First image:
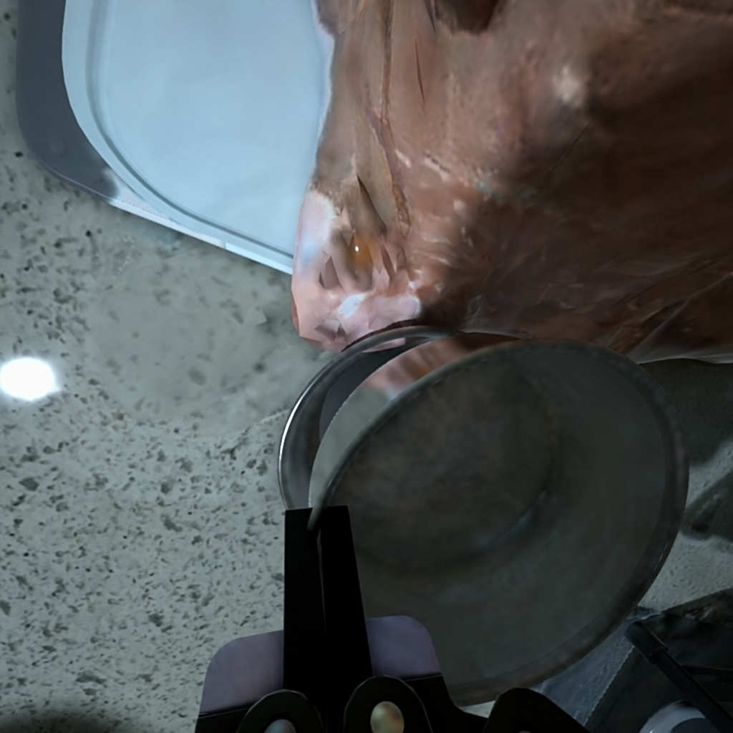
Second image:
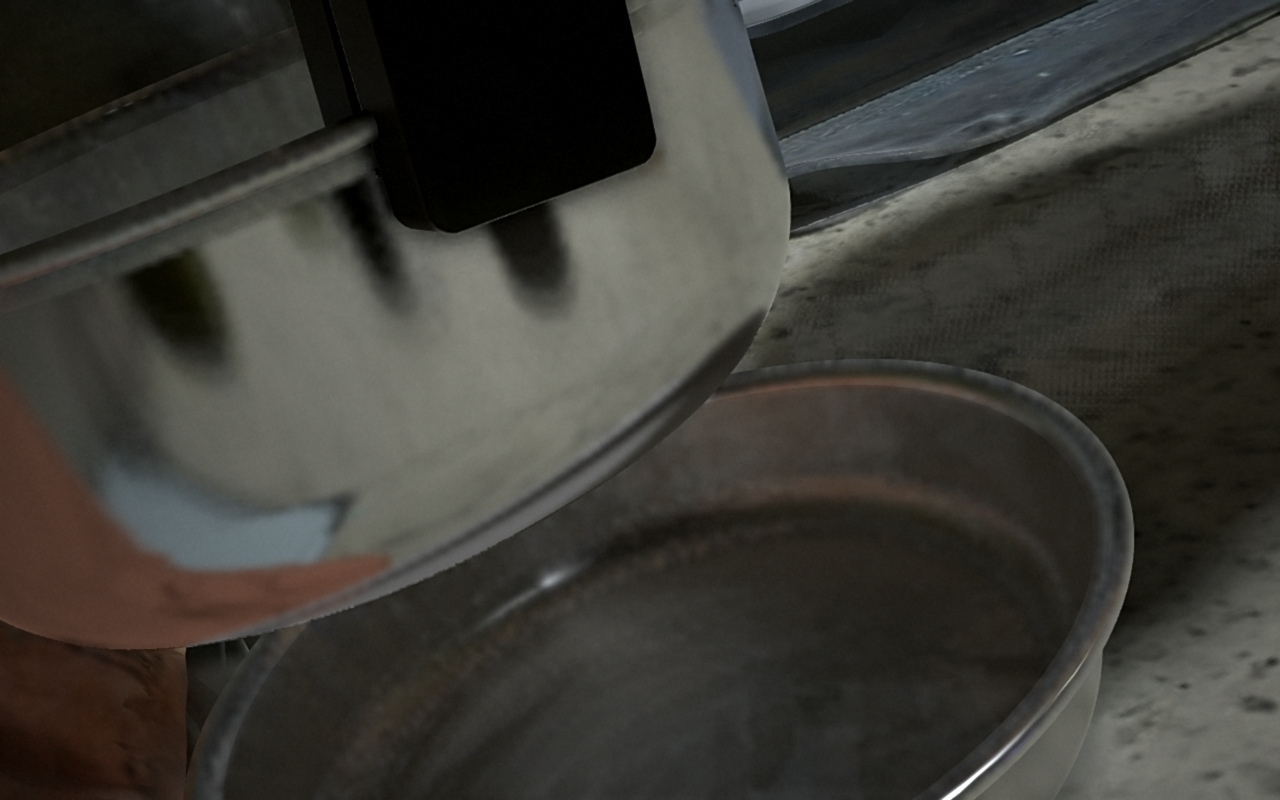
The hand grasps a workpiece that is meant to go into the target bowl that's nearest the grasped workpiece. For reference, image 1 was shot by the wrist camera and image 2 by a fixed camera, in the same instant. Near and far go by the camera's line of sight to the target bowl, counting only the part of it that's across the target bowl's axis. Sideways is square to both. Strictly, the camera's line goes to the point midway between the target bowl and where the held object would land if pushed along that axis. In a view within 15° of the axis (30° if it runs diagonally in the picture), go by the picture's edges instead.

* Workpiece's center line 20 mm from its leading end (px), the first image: (473, 497)

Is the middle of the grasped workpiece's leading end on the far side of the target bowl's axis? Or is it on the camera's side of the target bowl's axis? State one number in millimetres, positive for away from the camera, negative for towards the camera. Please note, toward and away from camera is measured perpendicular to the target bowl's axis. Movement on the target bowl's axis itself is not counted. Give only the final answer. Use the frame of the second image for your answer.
-12.4

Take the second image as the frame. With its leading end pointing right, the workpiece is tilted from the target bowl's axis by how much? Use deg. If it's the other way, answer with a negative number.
0.2
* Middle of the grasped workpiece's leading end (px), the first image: (446, 465)
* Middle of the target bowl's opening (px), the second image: (633, 591)
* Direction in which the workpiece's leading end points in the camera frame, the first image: [-0.22, -0.26, 0.94]
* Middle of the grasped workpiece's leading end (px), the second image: (405, 420)

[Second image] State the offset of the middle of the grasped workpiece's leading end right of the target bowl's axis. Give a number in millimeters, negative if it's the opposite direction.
-17.8
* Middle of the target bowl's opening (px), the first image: (416, 460)
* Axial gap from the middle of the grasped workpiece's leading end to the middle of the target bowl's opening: 40.8 mm
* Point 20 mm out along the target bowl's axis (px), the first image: (431, 483)
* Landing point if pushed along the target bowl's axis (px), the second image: (530, 689)
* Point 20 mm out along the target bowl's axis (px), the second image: (582, 470)
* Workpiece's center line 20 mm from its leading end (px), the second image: (335, 270)
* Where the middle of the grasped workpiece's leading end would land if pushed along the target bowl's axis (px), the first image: (410, 421)

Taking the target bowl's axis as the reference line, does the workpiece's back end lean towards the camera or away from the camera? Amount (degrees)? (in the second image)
0.6 deg away

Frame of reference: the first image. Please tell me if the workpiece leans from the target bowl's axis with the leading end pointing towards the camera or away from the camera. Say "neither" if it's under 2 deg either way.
neither
